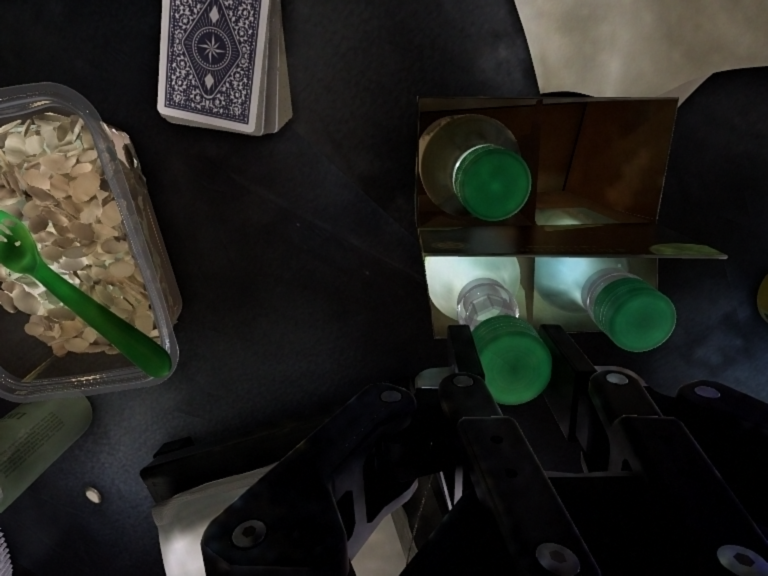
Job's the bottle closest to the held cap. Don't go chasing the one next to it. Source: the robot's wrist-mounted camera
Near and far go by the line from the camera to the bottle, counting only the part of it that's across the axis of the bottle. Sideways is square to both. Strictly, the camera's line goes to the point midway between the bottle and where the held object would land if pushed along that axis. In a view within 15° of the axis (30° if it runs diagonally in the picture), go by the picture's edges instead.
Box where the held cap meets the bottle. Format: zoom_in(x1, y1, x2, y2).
zoom_in(420, 240, 560, 380)
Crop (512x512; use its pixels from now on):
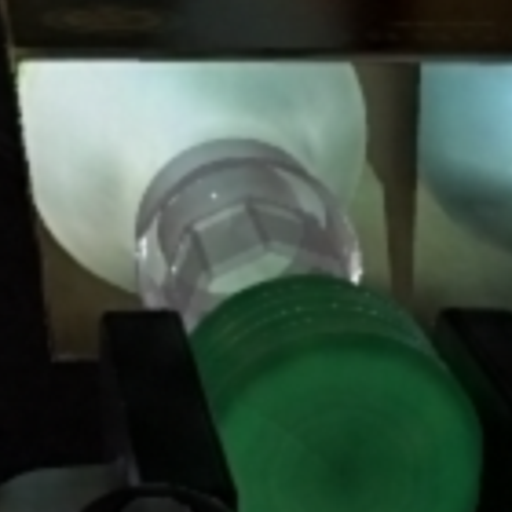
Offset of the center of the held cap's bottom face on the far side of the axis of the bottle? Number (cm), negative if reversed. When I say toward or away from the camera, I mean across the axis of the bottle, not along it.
-0.29
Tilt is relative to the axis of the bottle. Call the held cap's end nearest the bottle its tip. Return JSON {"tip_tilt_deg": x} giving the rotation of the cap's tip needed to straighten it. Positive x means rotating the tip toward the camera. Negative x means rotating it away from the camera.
{"tip_tilt_deg": 3.6}
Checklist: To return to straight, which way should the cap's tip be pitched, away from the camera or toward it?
The tip should be pitched 3.6° toward the camera.
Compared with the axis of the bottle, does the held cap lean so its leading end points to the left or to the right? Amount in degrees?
left, 2.3°
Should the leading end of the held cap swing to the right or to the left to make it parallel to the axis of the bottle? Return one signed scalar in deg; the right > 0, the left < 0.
2.3
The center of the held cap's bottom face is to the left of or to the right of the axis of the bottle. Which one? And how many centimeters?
left, 0.04 cm
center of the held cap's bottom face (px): (298, 396)
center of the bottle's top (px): (274, 329)
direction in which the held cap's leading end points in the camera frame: [0.03, -0.25, 0.97]
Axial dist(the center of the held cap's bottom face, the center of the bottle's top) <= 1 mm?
no
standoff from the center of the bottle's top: 2.13 cm
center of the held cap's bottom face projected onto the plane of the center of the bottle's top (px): (260, 307)
